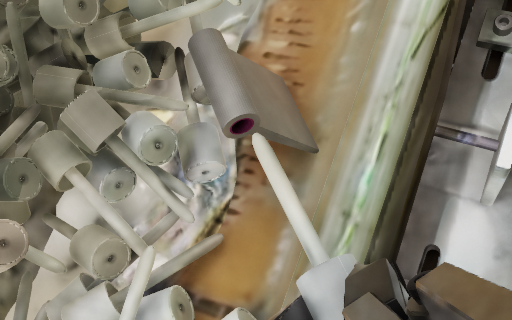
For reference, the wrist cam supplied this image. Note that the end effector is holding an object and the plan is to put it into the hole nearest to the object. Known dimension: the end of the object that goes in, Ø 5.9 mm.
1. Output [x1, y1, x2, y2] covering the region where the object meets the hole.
[210, 100, 340, 230]
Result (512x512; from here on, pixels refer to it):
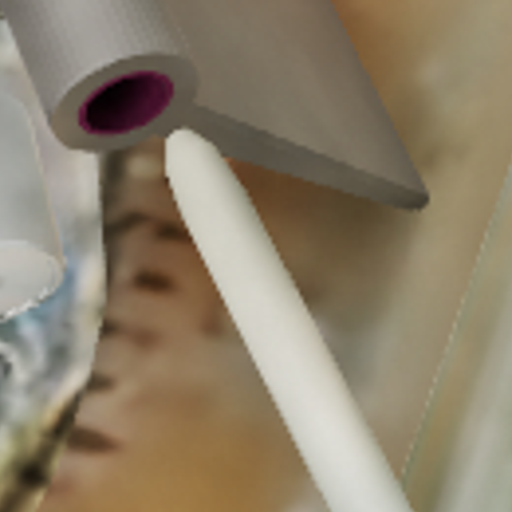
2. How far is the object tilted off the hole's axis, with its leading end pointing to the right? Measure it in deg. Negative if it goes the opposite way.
-2.9
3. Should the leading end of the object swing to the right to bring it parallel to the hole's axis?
yes
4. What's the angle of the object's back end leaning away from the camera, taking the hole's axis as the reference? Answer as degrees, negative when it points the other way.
2.9
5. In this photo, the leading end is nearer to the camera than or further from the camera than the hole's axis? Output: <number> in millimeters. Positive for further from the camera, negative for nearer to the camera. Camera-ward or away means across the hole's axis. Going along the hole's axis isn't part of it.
-1.8
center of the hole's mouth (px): (126, 103)
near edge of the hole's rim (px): (115, 81)
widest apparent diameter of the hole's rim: 88 px
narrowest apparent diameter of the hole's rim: 47 px
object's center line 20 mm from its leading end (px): (272, 318)
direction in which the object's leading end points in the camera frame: [-0.40, -0.81, 0.43]
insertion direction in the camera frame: [-0.35, -0.81, 0.48]
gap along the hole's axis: 6.1 mm
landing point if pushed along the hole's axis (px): (153, 80)
